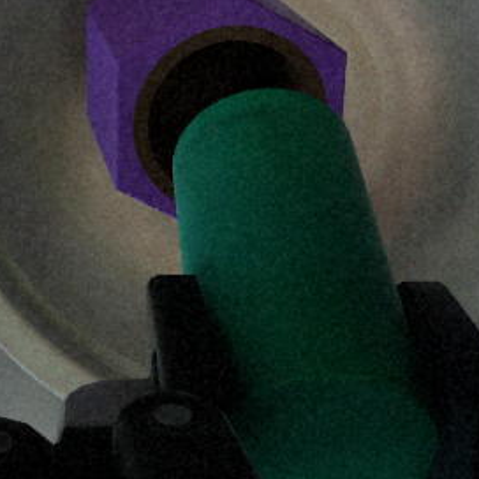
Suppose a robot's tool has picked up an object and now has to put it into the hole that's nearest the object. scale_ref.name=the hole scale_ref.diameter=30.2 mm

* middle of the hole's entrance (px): [231, 122]
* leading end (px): [262, 160]
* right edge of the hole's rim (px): [313, 119]
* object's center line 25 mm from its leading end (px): [283, 266]
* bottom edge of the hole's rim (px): [227, 200]
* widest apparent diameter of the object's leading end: 182 px
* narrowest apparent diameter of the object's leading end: 139 px
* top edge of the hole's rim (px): [234, 40]
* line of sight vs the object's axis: 39 deg
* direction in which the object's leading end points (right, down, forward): [0.00, -0.60, 0.80]
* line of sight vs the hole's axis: 23 deg
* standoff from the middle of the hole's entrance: 20 mm
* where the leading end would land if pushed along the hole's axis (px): [233, 122]
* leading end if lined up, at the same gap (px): [259, 160]
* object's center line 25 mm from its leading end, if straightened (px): [307, 219]

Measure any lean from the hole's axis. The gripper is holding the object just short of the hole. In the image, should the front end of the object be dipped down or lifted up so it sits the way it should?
down

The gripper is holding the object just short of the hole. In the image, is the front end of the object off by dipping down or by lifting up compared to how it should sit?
up

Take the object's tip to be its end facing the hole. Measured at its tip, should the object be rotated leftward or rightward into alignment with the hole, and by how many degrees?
Leftward, 6°

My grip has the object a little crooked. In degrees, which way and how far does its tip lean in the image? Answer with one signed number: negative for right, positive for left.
-6°
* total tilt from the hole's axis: 19 deg
